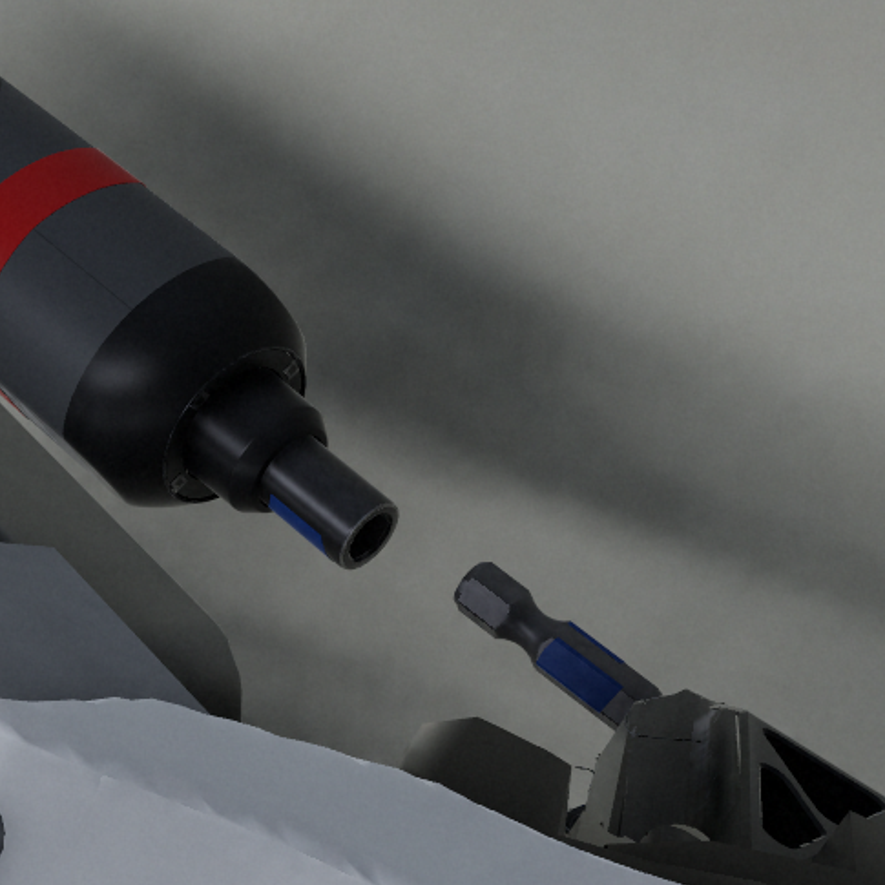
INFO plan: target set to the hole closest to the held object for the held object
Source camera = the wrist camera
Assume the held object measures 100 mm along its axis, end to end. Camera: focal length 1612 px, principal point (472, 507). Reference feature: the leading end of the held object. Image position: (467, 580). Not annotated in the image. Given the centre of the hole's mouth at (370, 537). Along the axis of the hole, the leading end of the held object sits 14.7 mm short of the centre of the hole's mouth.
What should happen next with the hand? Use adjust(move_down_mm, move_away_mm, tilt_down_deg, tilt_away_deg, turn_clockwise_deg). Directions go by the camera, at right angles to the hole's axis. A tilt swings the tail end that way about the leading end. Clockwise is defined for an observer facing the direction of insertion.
adjust(3.4, 3.2, 2, -6, 0)
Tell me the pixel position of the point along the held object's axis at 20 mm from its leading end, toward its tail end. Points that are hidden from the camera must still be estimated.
(602, 683)
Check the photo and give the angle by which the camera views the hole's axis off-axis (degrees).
65°
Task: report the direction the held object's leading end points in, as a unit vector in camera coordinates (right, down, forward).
[-0.77, -0.57, 0.28]
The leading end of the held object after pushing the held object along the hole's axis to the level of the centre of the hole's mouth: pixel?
(379, 508)
